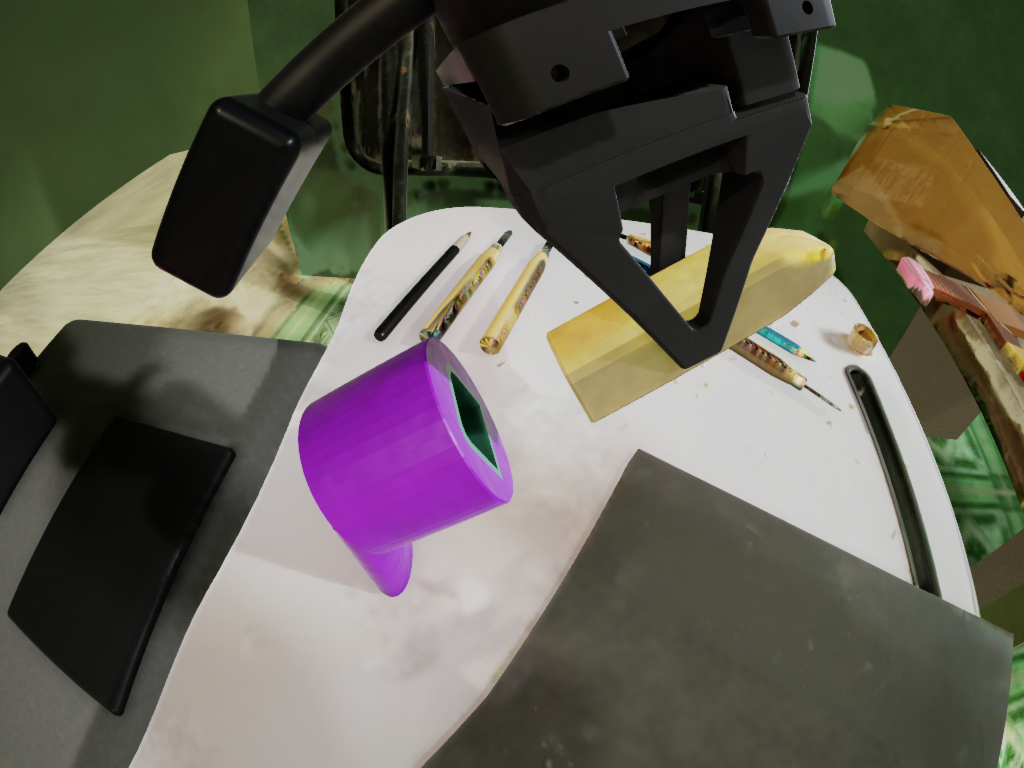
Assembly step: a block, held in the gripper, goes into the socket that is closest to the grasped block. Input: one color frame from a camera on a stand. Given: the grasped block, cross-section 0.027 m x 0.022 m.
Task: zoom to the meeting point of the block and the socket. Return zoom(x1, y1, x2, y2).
zoom(390, 180, 870, 660)
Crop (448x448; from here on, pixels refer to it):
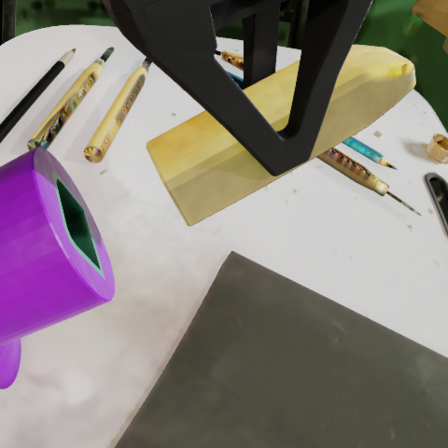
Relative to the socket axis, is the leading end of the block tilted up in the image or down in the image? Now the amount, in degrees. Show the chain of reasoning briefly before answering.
Leading end at x=164, y=182
50 mm back along its center line: x=291, y=112
If it were straight, that would be at x=292, y=118
The difference has a component of 6.1 px up in the image
At about 2.92 px/mm, that's 6.1 / 2.92 = 2.1 mm
Its back end leans asin(2.1 / 50) = 2° that way, so its leading end points down in the image
=> 2° down
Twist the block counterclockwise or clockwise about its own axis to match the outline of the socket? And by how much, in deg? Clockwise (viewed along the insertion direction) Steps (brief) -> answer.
Across its leading end, its midline runs from x=150, y=158 to x=176, y=203
Matched to the socket, that would run from x=153, y=163 to x=174, y=199
So it's rolled about 13° clockwise
=> 13° counterclockwise
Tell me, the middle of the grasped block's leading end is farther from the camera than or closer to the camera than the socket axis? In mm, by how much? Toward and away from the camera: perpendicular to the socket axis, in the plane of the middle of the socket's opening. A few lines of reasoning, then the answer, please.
Leading end at x=164, y=182, socket at x=77, y=222
Gap along the axis ≈ 31.9 mm
Pushed straight in, it lands at x=81, y=222
Its miss has a component of 3.1 px farther from the camera
Scale that way ≈ 0.66 px/mm
Offset = 3.1 / 0.66 = 4.7 mm
=> 4.7 mm farther
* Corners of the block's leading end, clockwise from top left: x=141, y=139, x=166, y=182, x=188, y=227, x=161, y=181
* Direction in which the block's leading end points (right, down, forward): [-0.87, 0.47, 0.15]
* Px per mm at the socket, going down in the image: 3.0
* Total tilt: 3°
